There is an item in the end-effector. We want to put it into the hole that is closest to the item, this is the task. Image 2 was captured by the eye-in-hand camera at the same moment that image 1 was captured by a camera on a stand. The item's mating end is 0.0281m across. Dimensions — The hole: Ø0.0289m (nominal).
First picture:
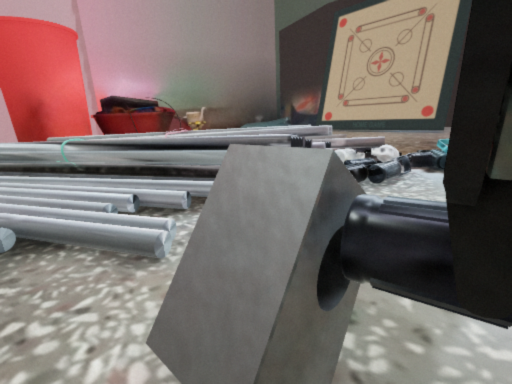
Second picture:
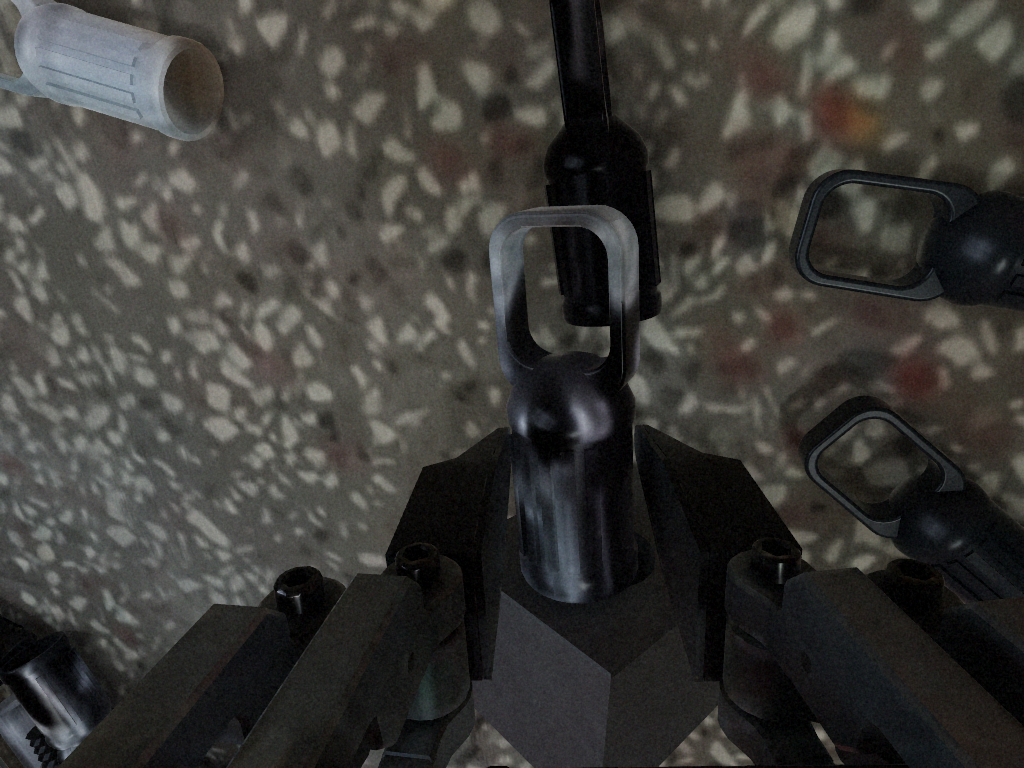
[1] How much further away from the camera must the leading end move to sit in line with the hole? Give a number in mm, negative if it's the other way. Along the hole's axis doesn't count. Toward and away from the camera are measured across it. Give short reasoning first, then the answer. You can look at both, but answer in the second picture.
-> The second picture: leading end at [578, 564], hole at [598, 552]
The first picture: leading end at [355, 236], hole at [339, 267]
Let g be the gap along the axis, d the offset away from the second picture's camera, and s the offset to the right in the second picture
s ≈ -4.5 mm
In the second picture it looks -3.4 mm out along the axis: 0.82 g + 0.57 d + 0.01 s = -3.4
In the first picture it looks -11.1 mm across the axis (down is positive): 0.8 d + 0.6 s = -11.1
Solving: g = 3.2 mm, d = -10.5 mm
Answer: +10.5
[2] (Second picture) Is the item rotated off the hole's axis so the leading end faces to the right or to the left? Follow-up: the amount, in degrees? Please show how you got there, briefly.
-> Leading end at [578, 564]
50 mm back along its center line: [569, 364]
If it were straight, that would be at [591, 363]
The difference has a component of 22.0 px to the left
At about 4.83 px/mm, that's 22.0 / 4.83 = 4.6 mm
Its back end leans asin(4.6 / 50) = 5° that way, so its leading end points to the right
Answer: Right, 5°
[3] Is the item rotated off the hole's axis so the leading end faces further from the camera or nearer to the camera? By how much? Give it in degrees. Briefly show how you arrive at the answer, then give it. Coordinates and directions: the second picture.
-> If it were straight, the item would be seen about 54° from end-on
It's seen about 53° from end-on
Its back end leans 54 - 53 = 1° nearer to the camera, so its leading end points further from the camera
Answer: Further, 1°
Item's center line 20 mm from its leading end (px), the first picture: [429, 251]
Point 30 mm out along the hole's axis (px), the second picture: [606, 445]
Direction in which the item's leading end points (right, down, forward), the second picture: [0.08, 0.94, 0.35]
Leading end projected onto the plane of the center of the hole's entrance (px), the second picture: [578, 576]
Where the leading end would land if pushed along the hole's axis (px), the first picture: [345, 233]
